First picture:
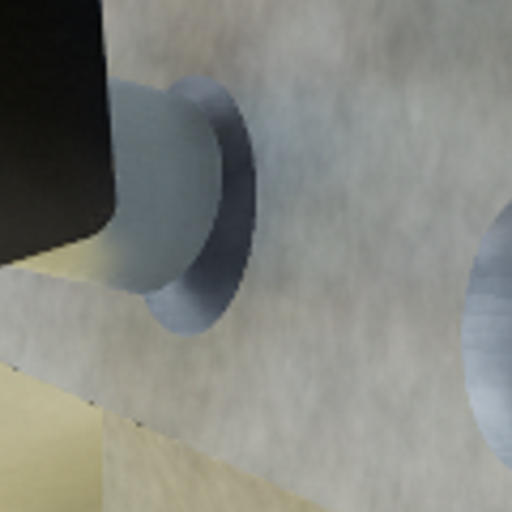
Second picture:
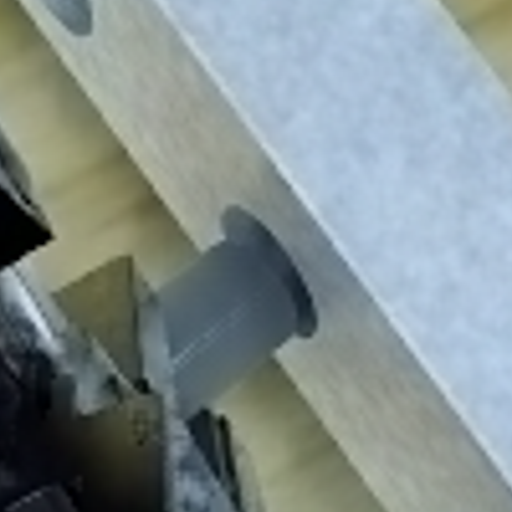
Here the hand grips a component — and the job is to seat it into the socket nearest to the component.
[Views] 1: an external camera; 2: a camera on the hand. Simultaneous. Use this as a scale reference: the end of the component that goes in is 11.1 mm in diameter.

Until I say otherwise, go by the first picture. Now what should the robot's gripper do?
Tilt the component's back end 8.5° toward the bottom of the picture and 7.8° further from the camera, pivoting on its leading end. Then push it straight in.
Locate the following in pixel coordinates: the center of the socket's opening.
(190, 205)
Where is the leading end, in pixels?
(163, 195)
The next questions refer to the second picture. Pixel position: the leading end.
(255, 288)
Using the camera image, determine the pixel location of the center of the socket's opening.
(268, 272)
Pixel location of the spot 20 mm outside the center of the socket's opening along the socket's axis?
(90, 389)
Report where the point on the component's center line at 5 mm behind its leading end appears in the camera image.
(217, 319)
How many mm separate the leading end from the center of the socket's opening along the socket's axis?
2.1 mm
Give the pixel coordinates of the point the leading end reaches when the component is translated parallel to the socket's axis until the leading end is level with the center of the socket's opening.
(273, 276)
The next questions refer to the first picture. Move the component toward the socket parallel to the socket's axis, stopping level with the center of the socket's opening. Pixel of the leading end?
(197, 197)
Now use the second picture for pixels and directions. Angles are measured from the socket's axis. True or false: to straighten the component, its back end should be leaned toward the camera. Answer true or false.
false
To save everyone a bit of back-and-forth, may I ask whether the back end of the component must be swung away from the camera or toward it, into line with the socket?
Away
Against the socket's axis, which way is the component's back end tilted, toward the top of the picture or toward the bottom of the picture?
Down
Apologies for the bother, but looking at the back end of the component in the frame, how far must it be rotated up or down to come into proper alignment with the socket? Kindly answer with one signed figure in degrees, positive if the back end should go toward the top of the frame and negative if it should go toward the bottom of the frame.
+5.0°
